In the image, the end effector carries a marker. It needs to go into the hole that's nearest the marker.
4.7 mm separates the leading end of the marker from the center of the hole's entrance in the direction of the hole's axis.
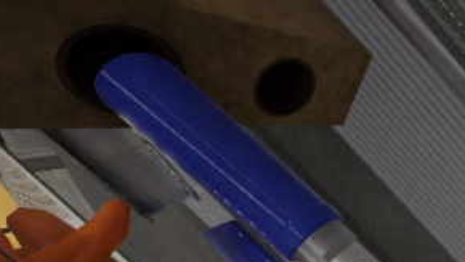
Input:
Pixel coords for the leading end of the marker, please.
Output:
[138, 82]

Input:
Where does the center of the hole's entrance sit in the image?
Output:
[129, 73]

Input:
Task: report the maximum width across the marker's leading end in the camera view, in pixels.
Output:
85 px

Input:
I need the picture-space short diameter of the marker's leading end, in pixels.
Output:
60 px

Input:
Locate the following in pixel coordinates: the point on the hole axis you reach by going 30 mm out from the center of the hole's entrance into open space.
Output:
[234, 173]

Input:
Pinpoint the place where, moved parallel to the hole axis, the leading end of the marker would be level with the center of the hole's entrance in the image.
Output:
[120, 65]

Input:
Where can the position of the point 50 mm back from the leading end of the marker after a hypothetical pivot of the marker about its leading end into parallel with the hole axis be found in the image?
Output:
[312, 246]

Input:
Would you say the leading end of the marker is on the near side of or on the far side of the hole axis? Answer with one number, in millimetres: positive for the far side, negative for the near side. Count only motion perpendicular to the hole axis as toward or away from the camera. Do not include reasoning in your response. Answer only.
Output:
-2

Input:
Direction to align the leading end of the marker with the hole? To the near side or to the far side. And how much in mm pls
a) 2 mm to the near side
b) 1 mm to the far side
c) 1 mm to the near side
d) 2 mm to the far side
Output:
d

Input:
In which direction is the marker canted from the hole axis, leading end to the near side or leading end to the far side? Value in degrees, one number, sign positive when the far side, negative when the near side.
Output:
-9

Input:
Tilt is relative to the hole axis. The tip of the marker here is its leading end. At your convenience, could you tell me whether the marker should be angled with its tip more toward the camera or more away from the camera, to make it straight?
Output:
Away
